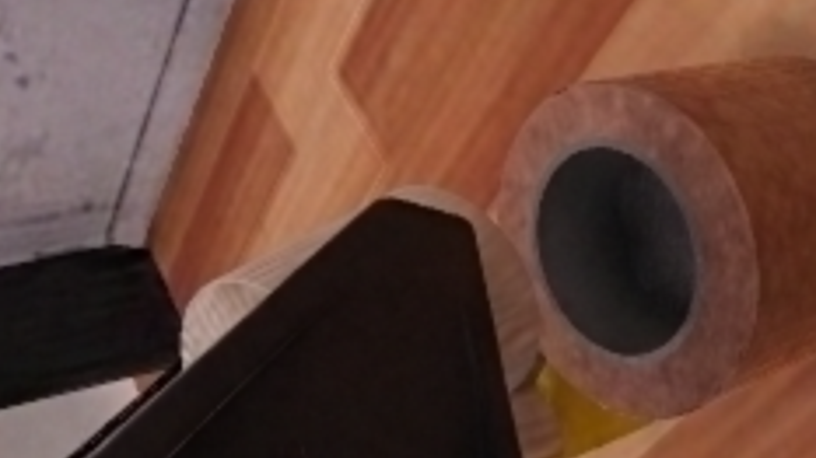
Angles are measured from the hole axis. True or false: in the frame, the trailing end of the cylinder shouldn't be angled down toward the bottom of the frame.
True
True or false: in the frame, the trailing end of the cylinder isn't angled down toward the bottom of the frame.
False
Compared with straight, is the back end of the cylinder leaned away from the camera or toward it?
Toward the camera
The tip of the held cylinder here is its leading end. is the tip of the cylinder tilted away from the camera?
yes
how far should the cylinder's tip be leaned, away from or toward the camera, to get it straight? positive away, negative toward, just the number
-8°
